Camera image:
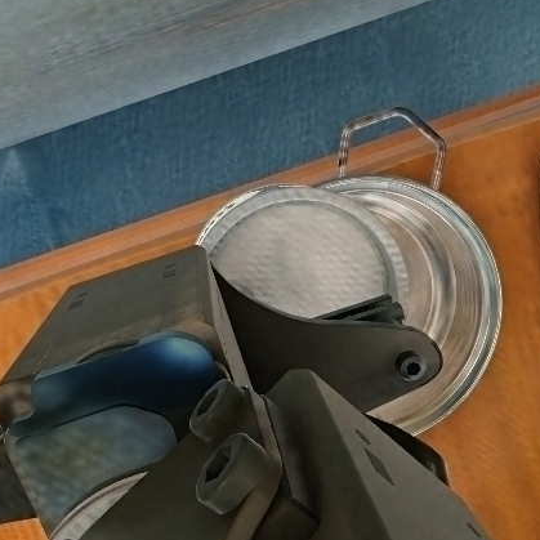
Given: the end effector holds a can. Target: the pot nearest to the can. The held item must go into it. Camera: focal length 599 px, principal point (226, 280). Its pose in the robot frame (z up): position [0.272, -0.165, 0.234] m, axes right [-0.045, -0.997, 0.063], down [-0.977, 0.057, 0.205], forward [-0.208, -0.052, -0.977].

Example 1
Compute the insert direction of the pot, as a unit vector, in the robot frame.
[0.00, 0.00, -1.00]
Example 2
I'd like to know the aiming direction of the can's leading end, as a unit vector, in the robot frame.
[-0.01, -0.01, -1.00]
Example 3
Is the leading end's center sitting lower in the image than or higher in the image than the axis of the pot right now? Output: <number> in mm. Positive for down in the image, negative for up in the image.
-15.3
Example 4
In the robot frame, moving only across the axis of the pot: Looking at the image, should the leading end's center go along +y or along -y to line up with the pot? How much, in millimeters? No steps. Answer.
29.7 mm -y
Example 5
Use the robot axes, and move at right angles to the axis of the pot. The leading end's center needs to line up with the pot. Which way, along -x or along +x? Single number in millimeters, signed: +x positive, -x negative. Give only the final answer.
-16.7
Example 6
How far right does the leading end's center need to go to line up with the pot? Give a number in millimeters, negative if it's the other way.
+30.4
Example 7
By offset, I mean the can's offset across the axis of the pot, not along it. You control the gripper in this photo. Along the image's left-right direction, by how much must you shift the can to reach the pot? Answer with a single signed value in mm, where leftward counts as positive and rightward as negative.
-30.4 mm
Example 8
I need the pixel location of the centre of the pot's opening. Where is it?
(365, 318)
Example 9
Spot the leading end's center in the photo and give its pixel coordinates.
(282, 279)
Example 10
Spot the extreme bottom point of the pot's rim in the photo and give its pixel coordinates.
(358, 445)
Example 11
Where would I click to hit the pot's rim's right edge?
(498, 316)
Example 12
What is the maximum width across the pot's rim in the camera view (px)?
277
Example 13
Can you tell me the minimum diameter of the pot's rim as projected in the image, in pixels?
257
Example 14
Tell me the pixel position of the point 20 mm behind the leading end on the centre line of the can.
(291, 291)
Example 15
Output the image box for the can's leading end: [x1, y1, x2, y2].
[188, 183, 375, 368]
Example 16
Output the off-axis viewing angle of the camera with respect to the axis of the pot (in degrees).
22.6
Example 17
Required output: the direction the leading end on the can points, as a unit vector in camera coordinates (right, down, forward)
[-0.06, -0.20, 0.98]
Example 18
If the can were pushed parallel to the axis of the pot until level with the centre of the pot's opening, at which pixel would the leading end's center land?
(281, 277)
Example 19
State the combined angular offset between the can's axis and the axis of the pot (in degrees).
0.6
